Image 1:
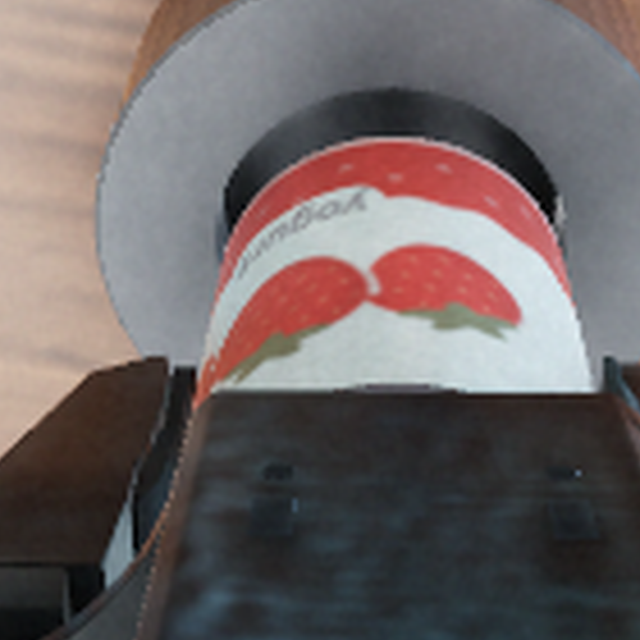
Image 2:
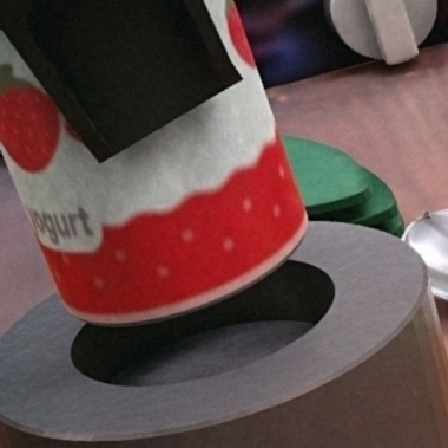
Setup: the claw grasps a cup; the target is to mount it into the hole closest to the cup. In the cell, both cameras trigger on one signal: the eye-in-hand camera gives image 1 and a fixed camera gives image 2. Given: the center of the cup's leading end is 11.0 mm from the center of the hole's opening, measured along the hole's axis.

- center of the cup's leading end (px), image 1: [391, 292]
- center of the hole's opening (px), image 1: [389, 247]
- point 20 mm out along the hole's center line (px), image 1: [388, 331]
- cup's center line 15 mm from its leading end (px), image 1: [392, 351]
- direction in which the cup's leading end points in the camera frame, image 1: [0.03, -0.49, 0.87]
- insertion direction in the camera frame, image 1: [0.04, -0.56, 0.83]
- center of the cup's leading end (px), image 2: [187, 262]
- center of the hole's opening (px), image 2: [203, 319]
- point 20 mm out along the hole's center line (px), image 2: [174, 216]
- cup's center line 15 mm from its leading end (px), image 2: [158, 186]
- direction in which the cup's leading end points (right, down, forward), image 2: [0.28, 0.88, 0.38]
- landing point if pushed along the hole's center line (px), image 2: [203, 318]
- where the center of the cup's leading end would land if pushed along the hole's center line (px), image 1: [391, 248]
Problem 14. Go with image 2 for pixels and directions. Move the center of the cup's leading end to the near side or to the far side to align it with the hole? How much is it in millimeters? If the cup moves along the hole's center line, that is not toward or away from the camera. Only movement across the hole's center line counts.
near side, 0.4 mm
